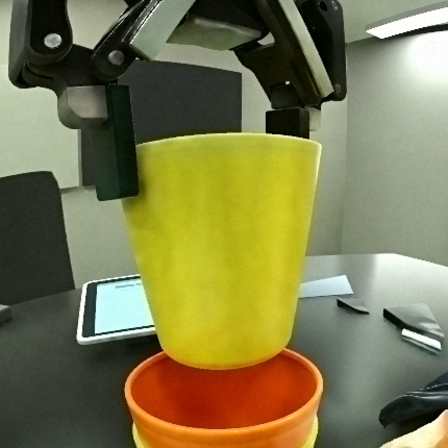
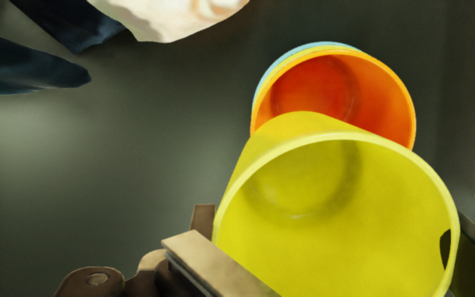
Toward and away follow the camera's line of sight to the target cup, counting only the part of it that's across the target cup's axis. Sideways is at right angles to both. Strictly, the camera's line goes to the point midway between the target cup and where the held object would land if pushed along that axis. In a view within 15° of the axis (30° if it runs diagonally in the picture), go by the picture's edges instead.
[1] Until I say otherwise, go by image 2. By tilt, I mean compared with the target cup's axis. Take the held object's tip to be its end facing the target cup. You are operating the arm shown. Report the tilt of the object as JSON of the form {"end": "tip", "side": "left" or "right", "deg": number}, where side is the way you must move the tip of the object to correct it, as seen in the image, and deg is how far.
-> {"end": "tip", "side": "right", "deg": 3.7}

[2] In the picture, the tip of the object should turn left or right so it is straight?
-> right

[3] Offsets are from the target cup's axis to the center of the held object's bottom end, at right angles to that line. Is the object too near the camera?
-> No

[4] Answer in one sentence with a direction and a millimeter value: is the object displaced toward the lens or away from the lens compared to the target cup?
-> It is displaced 9.7 mm away from the lens.

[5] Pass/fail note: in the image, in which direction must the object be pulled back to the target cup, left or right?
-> Right
